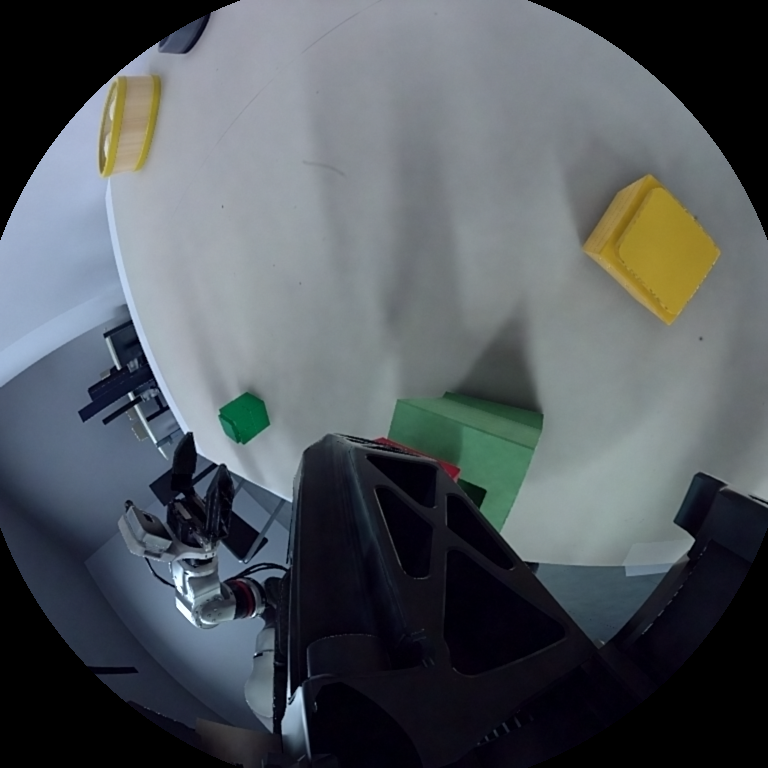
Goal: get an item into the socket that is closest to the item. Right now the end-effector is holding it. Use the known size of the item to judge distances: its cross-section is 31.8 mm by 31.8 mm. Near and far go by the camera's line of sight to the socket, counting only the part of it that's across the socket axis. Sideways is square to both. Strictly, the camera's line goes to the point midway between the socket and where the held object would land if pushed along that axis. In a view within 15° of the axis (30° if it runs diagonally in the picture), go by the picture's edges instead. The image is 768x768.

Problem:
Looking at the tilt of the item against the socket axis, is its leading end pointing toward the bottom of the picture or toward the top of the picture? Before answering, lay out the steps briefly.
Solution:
Leading end at (407, 490)
10 mm back along its center line: (394, 500)
If it were straight, that would be at (392, 499)
The difference has a component of 2.3 px toward the bottom of the picture
At about 2.91 px/mm, that's 2.3 / 2.91 = 0.8 mm
Its back end leans asin(0.8 / 10) = 5° that way, so its leading end points toward the top of the picture
Answer: up
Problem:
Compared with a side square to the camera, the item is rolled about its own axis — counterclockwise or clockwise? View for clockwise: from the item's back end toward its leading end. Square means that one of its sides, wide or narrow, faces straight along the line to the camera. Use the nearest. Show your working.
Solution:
Across its leading end, its midline runs from (371, 473) to (446, 508)
Square to the camera, that would run from (381, 457) to (433, 523)
So it's rolled about 31° counterclockwise
Answer: counterclockwise
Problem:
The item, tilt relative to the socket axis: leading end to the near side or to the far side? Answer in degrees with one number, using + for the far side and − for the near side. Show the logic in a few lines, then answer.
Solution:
If it were straight, the item would be seen about 35° from end-on
It's seen about 31° from end-on
Its back end leans 35 - 31 = 4° to the near side, so its leading end points to the far side
Answer: 4
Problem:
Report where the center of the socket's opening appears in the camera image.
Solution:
(430, 510)
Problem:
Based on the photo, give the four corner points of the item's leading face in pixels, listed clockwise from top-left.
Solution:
(381, 436), (461, 468), (432, 542), (362, 506)
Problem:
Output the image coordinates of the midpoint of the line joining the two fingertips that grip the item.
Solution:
(337, 488)
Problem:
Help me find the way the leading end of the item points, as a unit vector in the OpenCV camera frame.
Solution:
[0.48, 0.01, 0.88]
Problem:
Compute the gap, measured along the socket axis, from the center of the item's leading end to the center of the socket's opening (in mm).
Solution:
6.9
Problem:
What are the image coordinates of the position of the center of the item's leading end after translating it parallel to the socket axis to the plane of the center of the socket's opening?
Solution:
(416, 485)
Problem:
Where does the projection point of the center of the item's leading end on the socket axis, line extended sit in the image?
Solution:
(422, 517)
